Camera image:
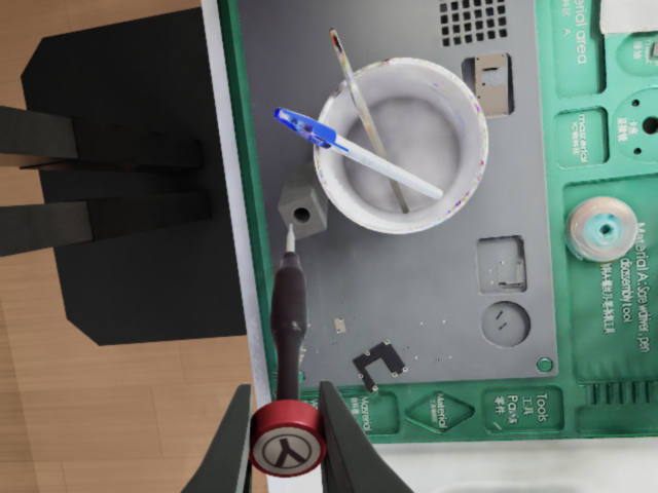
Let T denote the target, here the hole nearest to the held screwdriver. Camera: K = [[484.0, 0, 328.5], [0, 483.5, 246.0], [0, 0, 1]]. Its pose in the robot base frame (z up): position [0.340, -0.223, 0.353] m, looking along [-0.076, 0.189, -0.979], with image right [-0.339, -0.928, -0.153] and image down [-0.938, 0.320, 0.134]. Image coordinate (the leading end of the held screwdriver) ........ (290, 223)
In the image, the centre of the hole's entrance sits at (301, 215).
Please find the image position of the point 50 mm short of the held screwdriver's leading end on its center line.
(290, 277)
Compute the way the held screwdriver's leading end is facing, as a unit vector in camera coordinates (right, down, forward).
[-0.06, -0.45, 0.89]
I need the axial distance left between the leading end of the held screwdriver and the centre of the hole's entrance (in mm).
11.0 mm
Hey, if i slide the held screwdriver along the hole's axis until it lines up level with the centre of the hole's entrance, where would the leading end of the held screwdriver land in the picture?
(293, 214)
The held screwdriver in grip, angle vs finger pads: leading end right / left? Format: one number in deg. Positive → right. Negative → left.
3
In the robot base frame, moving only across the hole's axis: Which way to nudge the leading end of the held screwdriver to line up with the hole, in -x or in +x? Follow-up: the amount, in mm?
-x, 1.8 mm
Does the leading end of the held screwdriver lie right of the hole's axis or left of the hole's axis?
Left
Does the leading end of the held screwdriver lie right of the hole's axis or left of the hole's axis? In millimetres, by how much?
Left, 4.2 mm
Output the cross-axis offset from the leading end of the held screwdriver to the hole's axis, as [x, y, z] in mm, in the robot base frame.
[-1.8, -3.8, -0.7]
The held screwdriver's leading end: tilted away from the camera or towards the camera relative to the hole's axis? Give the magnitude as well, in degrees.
Away, 2 degrees
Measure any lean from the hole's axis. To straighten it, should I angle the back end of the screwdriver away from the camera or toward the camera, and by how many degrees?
Away from the camera, 2 degrees
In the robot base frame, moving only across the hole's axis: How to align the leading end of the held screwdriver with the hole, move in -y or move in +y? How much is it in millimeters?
-y, 3.8 mm
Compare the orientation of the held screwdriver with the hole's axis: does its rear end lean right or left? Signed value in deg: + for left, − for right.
-5
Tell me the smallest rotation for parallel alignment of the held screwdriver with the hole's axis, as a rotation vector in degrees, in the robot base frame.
[-5, 1, -2]
